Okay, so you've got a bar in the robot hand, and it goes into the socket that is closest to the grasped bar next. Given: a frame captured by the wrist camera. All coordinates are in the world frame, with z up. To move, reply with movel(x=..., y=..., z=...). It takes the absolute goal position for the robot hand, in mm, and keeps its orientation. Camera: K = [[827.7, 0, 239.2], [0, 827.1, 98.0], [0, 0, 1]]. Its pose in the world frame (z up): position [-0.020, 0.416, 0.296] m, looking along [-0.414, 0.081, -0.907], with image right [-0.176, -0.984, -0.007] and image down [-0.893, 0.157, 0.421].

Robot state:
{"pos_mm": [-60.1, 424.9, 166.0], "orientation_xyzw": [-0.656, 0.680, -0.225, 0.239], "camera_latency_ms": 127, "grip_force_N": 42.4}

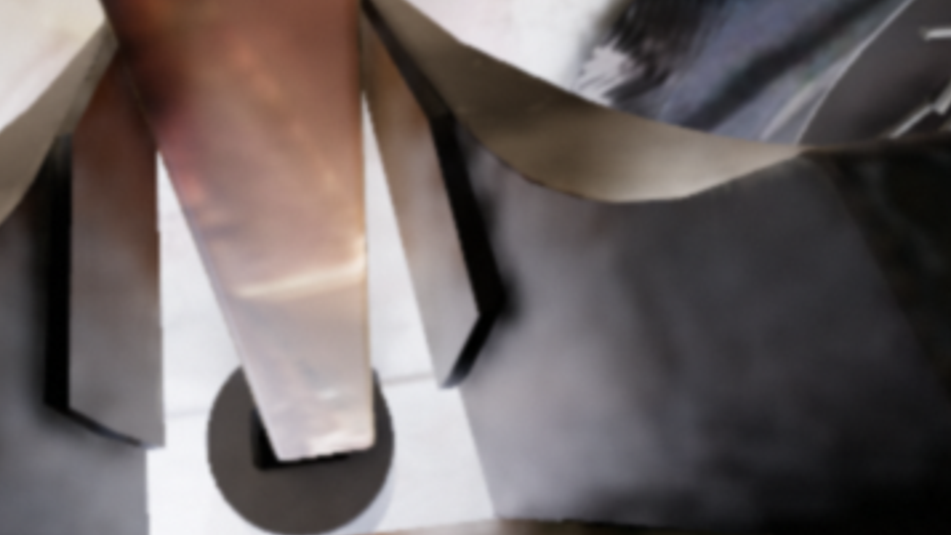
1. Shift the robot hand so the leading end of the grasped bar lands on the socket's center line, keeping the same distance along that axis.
movel(x=-59.5, y=434.5, z=164.9)

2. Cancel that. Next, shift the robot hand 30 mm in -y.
movel(x=-60.1, y=394.9, z=166.0)
